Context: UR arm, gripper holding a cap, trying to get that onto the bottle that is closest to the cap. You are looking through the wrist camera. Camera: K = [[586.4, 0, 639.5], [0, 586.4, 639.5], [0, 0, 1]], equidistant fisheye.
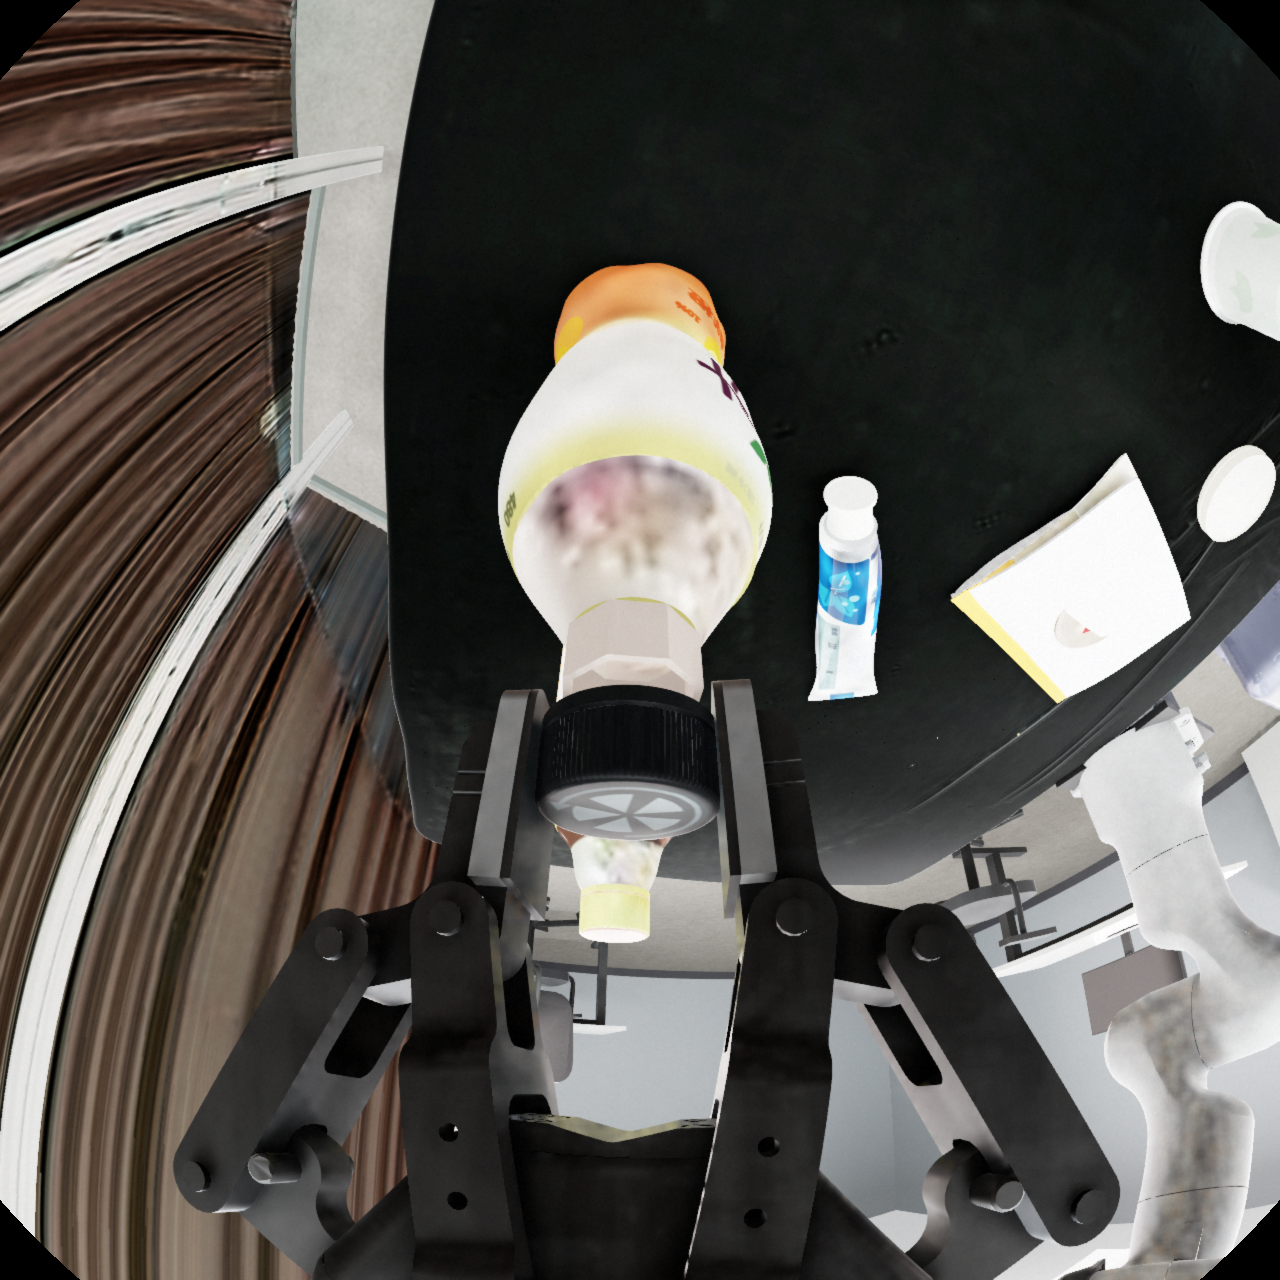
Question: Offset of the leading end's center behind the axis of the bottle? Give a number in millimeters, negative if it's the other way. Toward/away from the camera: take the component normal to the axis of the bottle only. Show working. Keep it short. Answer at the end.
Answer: Leading end at [629, 731], bottle at [631, 700]
Gap along the axis ≈ 2.6 mm
Pushed straight on, it lands at [629, 719]
Its miss has a component of 19.2 px away from the viewer
Scale that way ≈ 3.16 px/mm
Offset = 19.2 / 3.16 = 6.1 mm
So: +6.1
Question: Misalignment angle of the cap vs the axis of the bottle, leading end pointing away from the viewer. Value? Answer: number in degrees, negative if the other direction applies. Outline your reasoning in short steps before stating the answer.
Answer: If it were straight, the cap would be seen about 57° from end-on
It's seen about 62° from end-on
Its tail end leans 62 - 57 = 5° away from the viewer, so its leading end points toward the viewer
So: -5
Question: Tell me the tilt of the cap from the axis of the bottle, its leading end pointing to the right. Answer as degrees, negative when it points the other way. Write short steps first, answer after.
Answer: Leading end at [629, 731]
10 mm back along its center line: [628, 781]
If it were straight, that would be at [628, 779]
The difference has a component of 0.4 px to the right
At about 5.81 px/mm, that's 0.4 / 5.81 = 0.1 mm
Its tail end leans asin(0.1 / 10) = 1° that way, so its leading end points to the left
So: -1
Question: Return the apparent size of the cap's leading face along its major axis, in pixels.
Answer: 175 px
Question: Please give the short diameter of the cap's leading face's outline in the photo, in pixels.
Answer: 84 px
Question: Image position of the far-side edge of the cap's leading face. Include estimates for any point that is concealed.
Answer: [628, 767]
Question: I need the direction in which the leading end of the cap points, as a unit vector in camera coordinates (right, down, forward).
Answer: [0.01, -0.80, 0.61]
